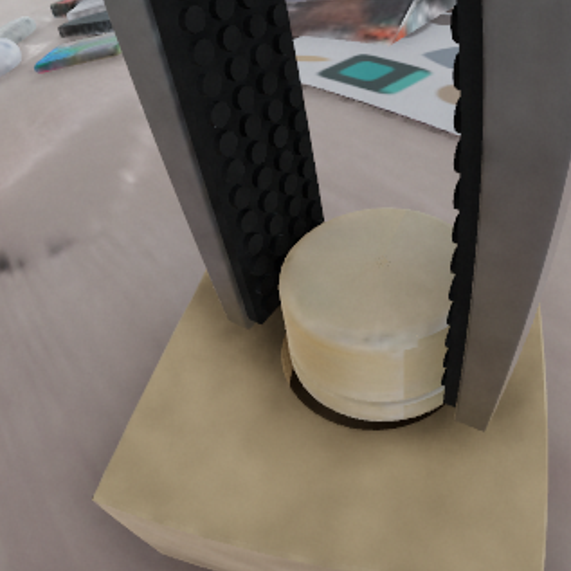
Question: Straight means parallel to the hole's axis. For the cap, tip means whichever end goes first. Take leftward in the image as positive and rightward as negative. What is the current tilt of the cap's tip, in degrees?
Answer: -2°
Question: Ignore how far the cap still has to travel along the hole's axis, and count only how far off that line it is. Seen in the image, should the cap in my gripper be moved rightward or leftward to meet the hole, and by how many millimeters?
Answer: Leftward, 2 mm
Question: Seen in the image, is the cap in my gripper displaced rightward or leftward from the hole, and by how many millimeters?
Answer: Rightward, 2 mm
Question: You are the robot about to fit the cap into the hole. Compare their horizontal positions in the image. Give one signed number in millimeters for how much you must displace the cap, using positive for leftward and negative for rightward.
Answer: +2 mm
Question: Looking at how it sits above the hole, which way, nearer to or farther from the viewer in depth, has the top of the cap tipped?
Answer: Away from the viewer
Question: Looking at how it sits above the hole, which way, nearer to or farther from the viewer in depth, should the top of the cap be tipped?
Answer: Toward the viewer
